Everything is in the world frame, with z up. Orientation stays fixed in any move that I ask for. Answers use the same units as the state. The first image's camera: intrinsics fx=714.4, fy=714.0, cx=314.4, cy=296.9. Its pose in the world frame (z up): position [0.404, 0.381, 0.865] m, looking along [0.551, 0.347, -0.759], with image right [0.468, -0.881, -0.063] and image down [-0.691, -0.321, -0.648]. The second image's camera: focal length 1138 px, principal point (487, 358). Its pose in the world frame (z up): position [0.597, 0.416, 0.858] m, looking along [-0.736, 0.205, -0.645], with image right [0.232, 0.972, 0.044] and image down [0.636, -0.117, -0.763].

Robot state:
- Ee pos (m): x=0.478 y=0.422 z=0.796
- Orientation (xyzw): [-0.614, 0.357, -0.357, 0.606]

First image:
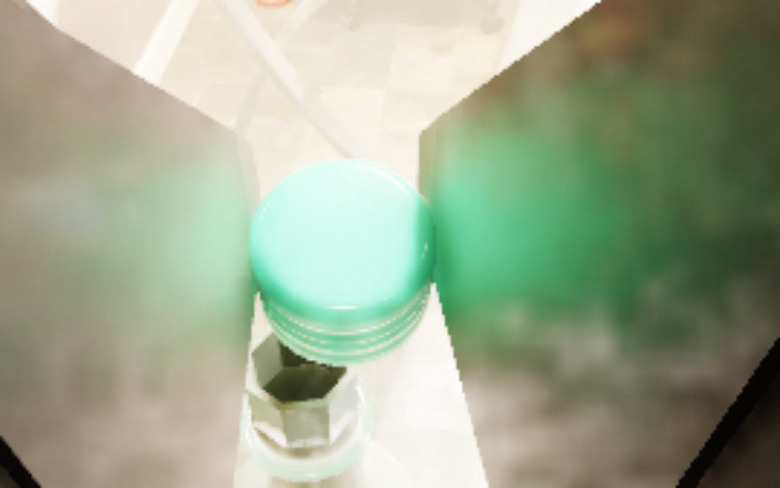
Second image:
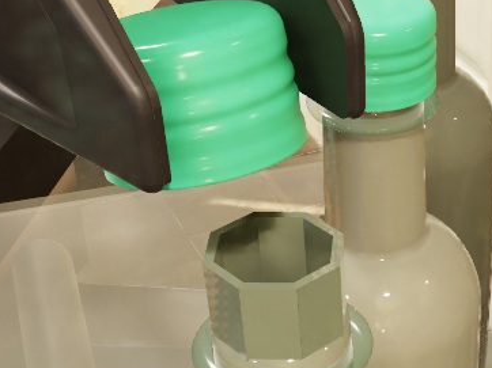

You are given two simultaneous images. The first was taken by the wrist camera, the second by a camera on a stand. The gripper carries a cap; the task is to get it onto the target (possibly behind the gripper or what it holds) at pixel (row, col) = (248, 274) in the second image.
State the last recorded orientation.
[-0.614, 0.357, -0.357, 0.606]
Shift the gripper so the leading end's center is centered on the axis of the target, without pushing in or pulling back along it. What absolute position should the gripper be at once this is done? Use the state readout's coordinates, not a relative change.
x=0.474 y=0.429 z=0.796
